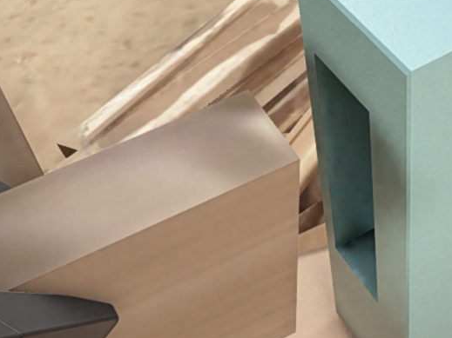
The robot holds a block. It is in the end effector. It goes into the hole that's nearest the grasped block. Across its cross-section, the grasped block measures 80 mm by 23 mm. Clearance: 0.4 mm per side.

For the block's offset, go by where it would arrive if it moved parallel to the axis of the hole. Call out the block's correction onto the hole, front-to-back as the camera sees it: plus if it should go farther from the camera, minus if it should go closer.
+3 mm

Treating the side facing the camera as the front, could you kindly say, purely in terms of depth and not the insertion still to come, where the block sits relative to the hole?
In front of it

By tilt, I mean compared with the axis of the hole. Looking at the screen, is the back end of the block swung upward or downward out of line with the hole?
upward

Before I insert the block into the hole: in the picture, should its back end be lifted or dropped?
Dropped

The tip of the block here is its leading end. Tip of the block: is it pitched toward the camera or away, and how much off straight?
Away, 4°

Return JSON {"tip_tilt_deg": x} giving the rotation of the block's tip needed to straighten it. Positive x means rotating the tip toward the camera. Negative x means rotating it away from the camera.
{"tip_tilt_deg": 4}

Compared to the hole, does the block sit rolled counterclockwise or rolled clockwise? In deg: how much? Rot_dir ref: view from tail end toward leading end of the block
Clockwise, 5°

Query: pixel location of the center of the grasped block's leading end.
(275, 225)

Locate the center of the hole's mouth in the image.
(349, 191)

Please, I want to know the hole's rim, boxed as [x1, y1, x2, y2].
[314, 52, 378, 303]

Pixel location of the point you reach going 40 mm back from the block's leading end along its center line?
(132, 292)

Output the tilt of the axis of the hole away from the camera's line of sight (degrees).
73°

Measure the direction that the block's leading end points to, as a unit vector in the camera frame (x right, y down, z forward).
[0.88, -0.41, 0.25]

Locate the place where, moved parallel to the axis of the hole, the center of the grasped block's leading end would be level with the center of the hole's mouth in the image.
(351, 186)

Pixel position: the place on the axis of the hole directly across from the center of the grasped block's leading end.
(274, 230)
